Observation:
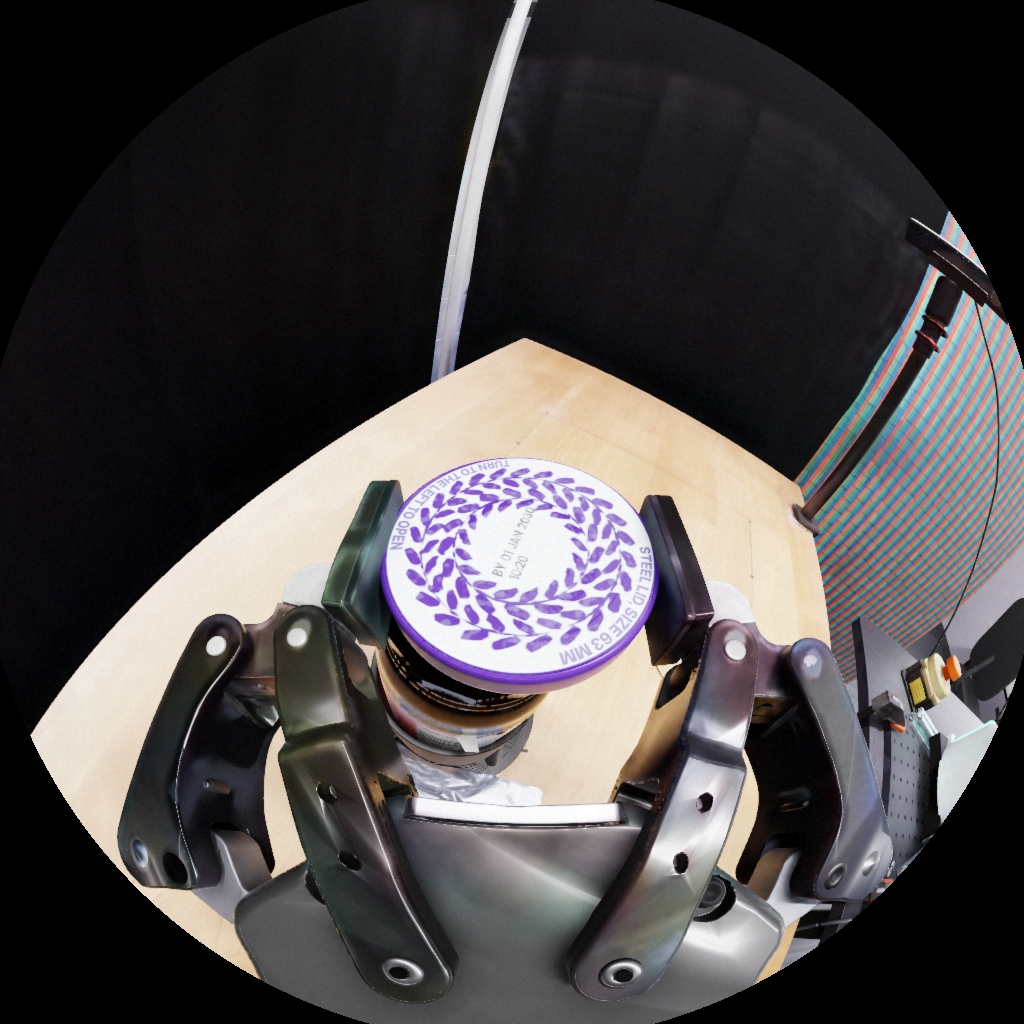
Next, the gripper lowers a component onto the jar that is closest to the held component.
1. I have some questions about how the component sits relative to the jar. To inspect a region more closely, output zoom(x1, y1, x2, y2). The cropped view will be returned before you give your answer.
zoom(270, 300, 660, 690)
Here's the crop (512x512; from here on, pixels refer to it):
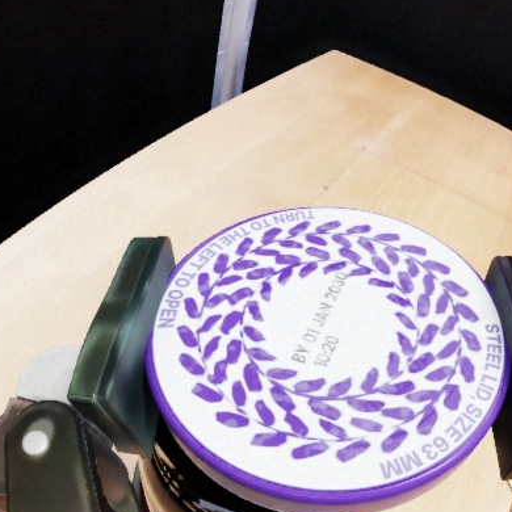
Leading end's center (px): [327, 351]
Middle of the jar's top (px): [278, 399]
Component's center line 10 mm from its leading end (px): [330, 317]
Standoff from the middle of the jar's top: 24 mm
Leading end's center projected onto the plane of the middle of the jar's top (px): [302, 408]
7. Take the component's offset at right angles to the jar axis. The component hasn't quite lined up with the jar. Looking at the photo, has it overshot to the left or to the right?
It has overshot to the right.
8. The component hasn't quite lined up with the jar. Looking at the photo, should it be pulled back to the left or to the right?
It should be pulled back to the left.
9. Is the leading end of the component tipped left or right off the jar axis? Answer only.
Right
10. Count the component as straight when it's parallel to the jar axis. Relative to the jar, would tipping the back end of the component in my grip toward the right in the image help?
Yes
